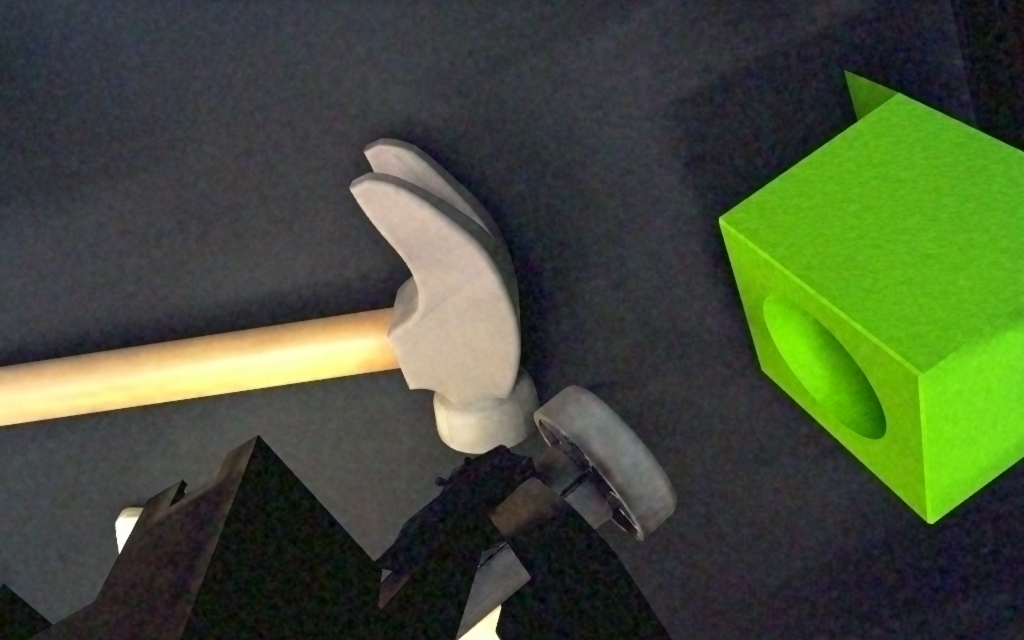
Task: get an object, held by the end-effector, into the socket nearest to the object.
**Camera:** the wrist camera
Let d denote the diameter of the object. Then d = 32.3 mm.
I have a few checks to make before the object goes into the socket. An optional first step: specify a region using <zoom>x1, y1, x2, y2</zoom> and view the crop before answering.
<zoom>400, 30, 1010, 640</zoom>
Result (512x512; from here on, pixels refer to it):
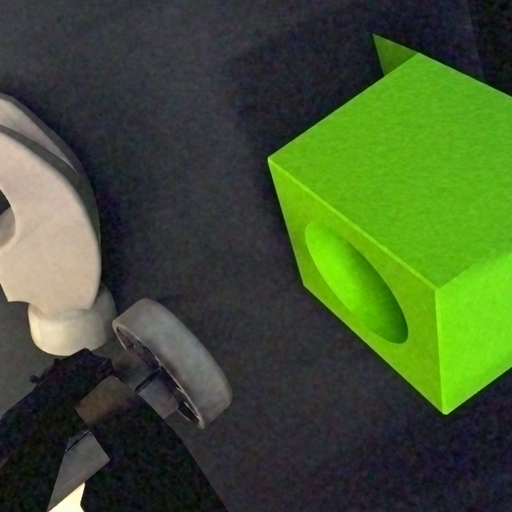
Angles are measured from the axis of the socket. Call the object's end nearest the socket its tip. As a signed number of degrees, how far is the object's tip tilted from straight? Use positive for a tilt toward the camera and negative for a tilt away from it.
-7°
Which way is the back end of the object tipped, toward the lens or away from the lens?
Toward the lens
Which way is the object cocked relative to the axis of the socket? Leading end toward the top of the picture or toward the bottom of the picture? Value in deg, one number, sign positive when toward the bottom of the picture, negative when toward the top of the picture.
-6
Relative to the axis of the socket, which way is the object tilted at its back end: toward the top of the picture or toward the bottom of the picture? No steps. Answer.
down
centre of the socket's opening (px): (353, 283)
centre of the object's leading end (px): (188, 347)
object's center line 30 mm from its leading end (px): (91, 431)
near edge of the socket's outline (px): (375, 270)
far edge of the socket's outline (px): (335, 293)
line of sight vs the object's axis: 78°
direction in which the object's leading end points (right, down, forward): [0.76, -0.61, 0.20]
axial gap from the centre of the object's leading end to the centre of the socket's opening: 40.9 mm
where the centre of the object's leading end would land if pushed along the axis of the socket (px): (326, 249)
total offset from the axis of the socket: 10.1 mm
